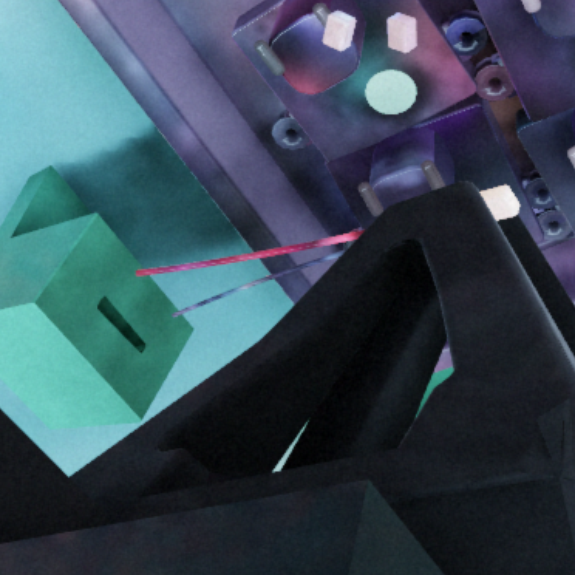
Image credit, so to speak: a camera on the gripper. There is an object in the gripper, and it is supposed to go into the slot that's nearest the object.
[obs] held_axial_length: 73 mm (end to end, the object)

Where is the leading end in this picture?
[155, 294]
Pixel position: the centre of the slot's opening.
[122, 325]
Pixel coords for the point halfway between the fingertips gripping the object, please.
[450, 209]
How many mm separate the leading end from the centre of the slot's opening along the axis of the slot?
15.7 mm
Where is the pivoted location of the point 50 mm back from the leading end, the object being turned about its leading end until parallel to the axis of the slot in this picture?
[373, 250]
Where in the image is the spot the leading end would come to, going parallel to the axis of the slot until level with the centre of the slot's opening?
[101, 305]
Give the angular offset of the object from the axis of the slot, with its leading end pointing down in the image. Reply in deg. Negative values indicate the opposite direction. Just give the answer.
2
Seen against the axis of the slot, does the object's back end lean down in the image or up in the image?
Up
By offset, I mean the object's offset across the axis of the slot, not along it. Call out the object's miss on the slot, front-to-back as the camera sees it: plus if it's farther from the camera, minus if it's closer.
-4.5 mm
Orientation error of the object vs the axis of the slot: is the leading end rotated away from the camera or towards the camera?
Towards
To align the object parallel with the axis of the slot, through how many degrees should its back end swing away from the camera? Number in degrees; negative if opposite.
-3
